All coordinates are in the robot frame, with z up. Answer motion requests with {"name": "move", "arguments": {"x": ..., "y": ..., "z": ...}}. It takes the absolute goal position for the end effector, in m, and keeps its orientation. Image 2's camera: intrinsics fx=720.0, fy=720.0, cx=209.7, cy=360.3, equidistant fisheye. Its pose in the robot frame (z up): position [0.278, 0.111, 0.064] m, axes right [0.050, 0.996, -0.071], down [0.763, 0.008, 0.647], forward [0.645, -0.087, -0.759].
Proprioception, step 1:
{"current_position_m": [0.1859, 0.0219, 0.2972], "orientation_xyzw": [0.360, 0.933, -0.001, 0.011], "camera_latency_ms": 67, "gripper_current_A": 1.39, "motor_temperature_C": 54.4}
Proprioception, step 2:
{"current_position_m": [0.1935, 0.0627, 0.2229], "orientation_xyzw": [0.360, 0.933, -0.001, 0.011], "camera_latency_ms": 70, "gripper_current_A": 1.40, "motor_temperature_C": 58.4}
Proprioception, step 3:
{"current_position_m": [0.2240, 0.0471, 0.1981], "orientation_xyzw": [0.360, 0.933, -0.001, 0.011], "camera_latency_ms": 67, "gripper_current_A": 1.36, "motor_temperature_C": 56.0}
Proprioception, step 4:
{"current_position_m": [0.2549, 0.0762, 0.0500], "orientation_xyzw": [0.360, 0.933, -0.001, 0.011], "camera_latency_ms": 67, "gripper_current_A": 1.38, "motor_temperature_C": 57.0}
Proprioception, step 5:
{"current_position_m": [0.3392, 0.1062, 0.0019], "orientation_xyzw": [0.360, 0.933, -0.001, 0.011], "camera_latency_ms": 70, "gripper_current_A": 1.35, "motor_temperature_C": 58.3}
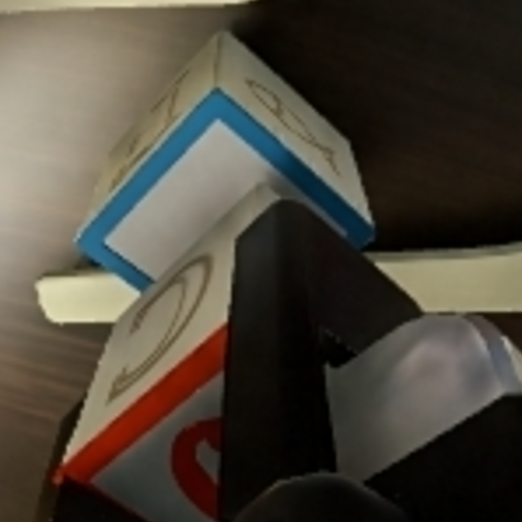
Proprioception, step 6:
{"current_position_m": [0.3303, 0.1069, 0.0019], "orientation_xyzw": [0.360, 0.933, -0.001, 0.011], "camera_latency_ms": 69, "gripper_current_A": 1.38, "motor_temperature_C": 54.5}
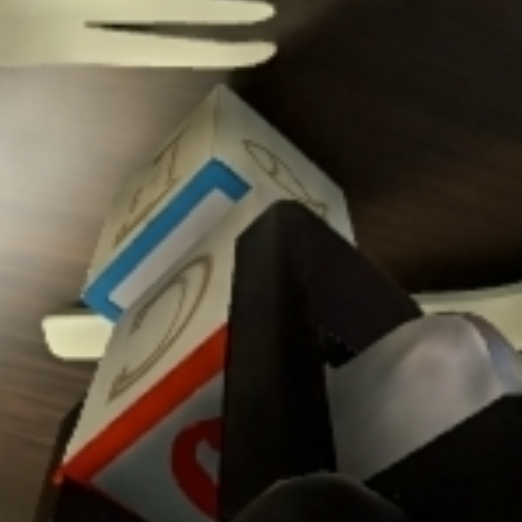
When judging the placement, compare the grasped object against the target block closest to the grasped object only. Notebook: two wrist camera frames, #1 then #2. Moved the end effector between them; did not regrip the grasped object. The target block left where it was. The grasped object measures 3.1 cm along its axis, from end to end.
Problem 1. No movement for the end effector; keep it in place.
{"name": "move", "arguments": {"x": 0.3303, "y": 0.1069, "z": 0.0019}}
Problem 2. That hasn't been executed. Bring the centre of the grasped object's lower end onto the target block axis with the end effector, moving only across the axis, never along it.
{"name": "move", "arguments": {"x": 0.3285, "y": 0.1007, "z": 0.0019}}
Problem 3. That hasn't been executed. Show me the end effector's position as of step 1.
[0.1859, 0.0219, 0.2972]
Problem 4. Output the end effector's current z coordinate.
0.0019
